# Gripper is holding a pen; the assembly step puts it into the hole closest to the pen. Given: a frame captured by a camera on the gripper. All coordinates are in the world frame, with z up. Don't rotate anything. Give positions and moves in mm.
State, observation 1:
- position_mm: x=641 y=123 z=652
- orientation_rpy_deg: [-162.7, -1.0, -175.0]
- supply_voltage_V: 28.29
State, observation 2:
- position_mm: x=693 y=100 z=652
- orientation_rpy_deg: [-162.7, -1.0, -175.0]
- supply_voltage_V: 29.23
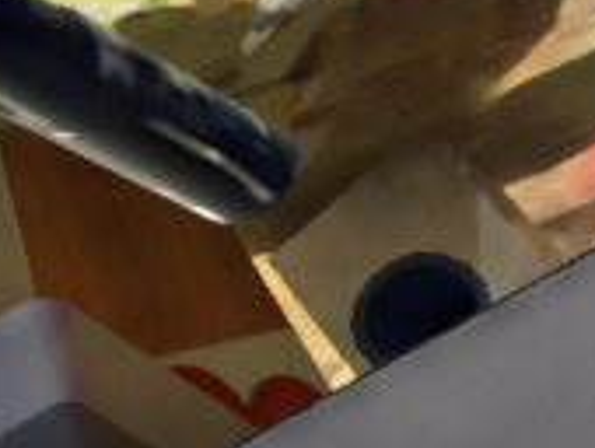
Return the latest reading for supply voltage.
29.23 V
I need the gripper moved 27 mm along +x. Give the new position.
x=720 y=100 z=652
